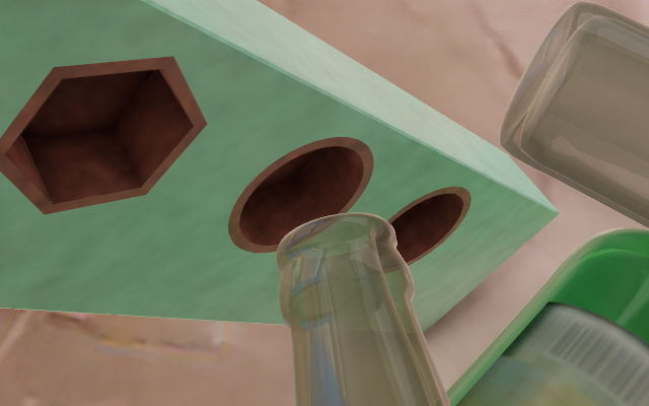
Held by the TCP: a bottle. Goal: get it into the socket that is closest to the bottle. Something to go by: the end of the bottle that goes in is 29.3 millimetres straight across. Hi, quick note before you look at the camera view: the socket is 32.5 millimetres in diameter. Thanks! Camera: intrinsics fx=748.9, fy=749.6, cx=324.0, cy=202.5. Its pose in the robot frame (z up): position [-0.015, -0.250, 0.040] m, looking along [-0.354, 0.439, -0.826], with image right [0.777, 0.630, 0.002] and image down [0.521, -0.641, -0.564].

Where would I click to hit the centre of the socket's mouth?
[303, 198]

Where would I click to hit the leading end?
[333, 237]

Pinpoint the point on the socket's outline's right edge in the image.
[361, 158]

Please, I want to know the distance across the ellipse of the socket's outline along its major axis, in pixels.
141 px

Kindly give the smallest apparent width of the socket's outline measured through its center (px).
72 px

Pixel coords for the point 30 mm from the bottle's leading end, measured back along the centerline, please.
[362, 368]

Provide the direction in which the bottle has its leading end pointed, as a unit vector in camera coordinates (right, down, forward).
[-0.19, -0.88, 0.43]

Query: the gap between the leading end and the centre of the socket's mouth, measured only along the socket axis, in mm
12.3 mm

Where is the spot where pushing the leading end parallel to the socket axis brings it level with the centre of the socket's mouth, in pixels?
[306, 197]

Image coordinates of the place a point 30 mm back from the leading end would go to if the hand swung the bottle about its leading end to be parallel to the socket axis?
[407, 346]

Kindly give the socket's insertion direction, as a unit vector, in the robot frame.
[-0.93, 0.36, 0.00]

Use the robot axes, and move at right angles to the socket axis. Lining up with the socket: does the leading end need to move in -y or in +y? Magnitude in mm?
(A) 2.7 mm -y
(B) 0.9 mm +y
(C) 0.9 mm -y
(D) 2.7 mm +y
C

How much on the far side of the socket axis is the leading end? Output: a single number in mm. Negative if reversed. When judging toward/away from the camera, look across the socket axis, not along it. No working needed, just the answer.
+0.6

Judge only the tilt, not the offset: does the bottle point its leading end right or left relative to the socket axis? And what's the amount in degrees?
Right, 20 degrees

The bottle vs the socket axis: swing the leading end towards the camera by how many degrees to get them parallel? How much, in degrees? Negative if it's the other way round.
-2

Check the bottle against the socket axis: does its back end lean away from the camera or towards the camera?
Away

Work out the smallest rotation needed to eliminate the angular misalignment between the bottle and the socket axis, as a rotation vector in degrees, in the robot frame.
[-3, -8, 18]

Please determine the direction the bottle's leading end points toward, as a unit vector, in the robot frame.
[-0.76, 0.63, 0.14]
